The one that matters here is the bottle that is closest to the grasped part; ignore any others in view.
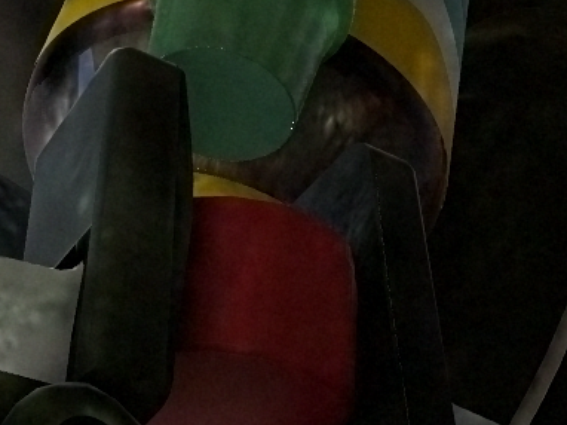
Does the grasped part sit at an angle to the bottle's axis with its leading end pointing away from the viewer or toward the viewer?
Toward

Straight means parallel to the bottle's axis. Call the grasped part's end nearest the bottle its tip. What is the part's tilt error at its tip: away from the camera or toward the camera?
The tip is off by 8° toward the camera.

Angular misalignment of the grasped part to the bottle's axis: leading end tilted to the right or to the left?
Left

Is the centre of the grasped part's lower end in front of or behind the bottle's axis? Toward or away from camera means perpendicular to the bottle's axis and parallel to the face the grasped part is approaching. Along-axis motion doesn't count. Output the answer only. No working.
In front

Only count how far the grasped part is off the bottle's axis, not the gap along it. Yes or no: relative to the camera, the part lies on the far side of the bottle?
No
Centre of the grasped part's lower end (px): (234,258)
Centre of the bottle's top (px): (217,106)
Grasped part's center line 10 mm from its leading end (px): (224,355)
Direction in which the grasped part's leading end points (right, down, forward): [0.11, -0.78, 0.61]
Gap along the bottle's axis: 21.6 mm
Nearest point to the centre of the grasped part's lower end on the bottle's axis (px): (170,260)
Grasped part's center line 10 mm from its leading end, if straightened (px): (211,345)
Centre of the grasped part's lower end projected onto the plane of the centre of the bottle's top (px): (274,101)
